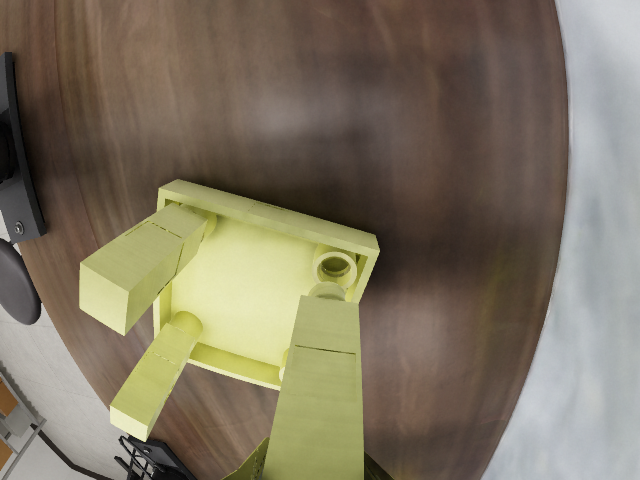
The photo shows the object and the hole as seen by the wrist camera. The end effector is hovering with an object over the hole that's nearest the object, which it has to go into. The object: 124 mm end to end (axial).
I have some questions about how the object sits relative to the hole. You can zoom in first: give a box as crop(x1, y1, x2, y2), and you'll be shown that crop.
crop(210, 200, 410, 400)
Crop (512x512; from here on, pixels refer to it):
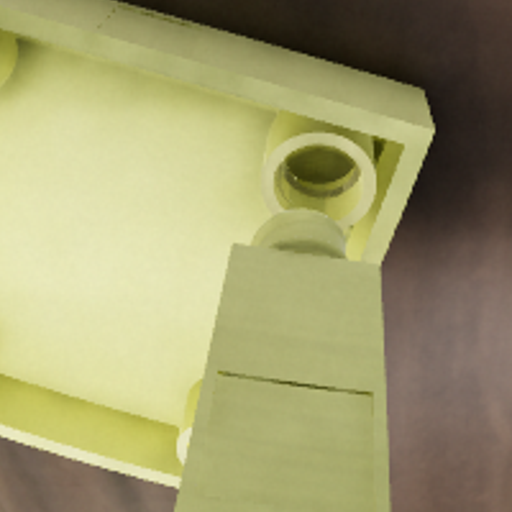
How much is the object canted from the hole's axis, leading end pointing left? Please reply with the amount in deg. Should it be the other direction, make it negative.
-1
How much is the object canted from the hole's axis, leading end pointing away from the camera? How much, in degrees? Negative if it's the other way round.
-2
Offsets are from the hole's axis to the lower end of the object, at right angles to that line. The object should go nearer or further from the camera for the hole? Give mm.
Further, 3.3 mm.
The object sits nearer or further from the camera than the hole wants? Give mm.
Nearer, 3.3 mm.
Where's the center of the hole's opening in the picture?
(318, 185)
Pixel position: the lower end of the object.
(302, 242)
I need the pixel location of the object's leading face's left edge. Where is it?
(258, 240)
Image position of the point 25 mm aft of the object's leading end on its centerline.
(296, 309)
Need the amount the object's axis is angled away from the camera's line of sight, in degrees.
34
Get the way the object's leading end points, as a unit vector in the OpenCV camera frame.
[0.07, -0.41, 0.91]
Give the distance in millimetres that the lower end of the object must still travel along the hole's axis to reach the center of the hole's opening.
35.2 mm
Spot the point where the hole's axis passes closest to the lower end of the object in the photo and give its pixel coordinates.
(316, 255)
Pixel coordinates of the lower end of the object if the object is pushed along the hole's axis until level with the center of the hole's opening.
(306, 173)
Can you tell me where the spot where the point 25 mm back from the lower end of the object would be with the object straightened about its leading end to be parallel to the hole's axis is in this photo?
(298, 306)
